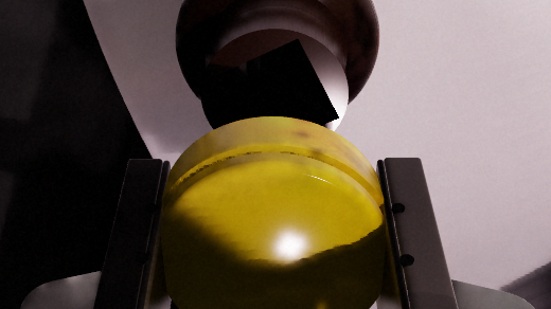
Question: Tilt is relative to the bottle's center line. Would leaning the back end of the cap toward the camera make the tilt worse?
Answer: Yes
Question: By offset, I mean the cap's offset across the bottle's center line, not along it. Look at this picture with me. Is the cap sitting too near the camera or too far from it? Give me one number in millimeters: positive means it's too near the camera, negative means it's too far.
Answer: -5 mm
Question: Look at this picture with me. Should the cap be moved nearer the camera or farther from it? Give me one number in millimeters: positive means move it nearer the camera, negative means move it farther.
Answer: +5 mm
